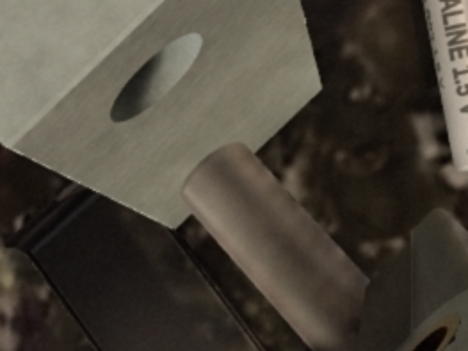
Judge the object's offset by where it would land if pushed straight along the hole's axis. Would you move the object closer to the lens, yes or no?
Yes
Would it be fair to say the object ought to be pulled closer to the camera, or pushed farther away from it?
pulled
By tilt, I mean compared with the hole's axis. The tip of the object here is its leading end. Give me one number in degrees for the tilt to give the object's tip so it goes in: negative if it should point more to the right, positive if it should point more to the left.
+1.6°
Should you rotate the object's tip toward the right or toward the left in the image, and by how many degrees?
Toward the left, 1.6°
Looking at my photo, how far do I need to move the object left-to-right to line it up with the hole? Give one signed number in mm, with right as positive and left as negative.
+2.9 mm
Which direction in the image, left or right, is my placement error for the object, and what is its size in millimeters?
Left, 2.9 mm
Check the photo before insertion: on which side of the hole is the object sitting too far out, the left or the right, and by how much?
The left, 2.9 mm
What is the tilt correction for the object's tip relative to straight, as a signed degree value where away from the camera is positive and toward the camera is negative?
-6.3°
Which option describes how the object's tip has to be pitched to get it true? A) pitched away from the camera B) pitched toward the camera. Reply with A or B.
B
